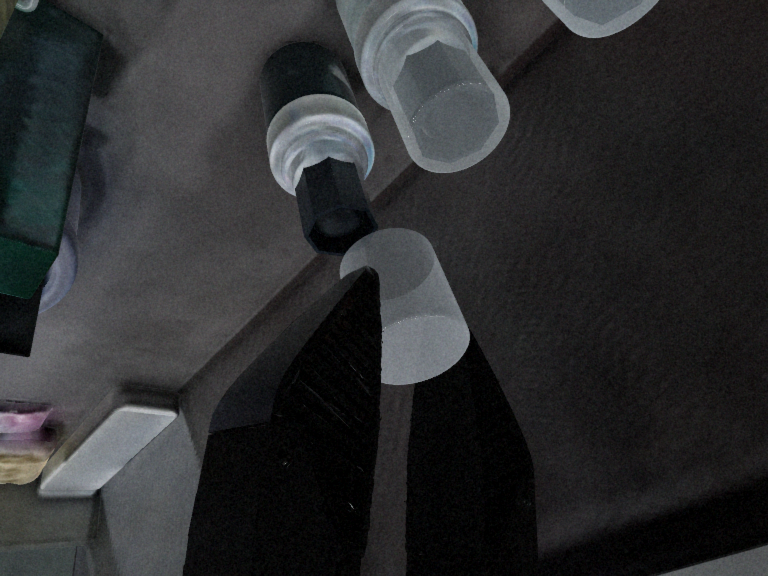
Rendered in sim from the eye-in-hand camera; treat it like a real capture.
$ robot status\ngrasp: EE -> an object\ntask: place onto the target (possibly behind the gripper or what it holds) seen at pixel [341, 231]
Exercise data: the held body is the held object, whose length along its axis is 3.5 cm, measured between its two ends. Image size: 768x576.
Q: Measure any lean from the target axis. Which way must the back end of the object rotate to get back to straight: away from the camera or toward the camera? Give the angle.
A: Away from the camera, 8.3°

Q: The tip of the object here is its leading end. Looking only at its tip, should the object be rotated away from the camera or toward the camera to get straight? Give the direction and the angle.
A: Toward the camera, 8.3°

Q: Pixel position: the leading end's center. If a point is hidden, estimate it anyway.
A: [387, 266]

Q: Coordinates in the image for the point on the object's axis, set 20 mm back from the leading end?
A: [402, 312]

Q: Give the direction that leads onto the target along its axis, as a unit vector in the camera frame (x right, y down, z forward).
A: [-0.23, -0.79, 0.57]

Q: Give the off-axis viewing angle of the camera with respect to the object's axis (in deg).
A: 44.6 degrees

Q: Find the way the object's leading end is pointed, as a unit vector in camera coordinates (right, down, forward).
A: [-0.21, -0.70, 0.68]

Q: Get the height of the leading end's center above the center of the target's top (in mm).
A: 19.3 mm

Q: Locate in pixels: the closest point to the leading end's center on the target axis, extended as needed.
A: [352, 275]

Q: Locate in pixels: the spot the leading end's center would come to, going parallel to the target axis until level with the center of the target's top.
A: [374, 224]

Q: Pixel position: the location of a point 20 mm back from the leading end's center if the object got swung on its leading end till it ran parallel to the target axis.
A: [403, 317]
